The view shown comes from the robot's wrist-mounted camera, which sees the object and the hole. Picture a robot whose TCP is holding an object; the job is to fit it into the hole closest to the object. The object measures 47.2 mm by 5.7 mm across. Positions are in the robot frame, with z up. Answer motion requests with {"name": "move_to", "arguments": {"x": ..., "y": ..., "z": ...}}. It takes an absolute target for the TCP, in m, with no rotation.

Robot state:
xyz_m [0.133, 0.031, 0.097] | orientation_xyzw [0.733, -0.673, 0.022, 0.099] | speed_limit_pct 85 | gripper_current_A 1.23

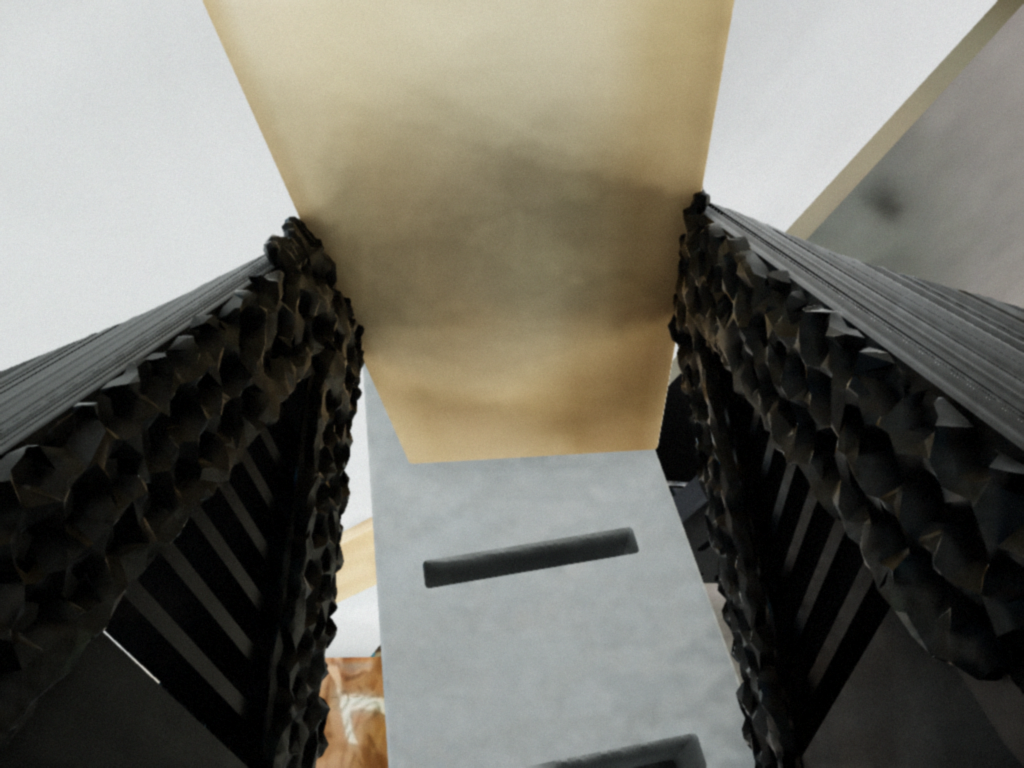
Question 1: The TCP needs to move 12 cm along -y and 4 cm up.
{"name": "move_to", "arguments": {"x": 0.133, "y": -0.089, "z": 0.137}}
